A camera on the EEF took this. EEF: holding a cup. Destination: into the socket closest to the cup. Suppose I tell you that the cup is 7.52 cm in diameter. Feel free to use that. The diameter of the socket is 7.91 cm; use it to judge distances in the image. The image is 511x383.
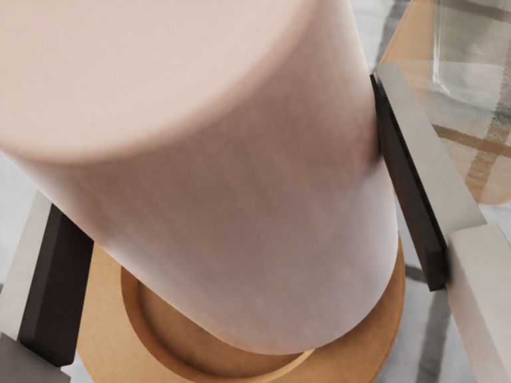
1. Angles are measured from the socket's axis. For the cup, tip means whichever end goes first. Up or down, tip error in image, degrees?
Down 14.6°
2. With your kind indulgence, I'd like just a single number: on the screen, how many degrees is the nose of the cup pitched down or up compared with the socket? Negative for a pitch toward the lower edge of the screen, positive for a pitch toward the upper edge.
-14.6°
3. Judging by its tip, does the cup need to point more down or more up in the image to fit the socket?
up
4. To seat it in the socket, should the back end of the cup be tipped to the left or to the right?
right
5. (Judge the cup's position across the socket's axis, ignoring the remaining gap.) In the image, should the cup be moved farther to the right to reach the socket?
No
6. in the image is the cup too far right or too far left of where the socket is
too far right
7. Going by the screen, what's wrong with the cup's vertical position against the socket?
It's high
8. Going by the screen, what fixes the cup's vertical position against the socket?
Bring it lower
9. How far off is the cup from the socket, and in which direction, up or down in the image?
10.8 mm up
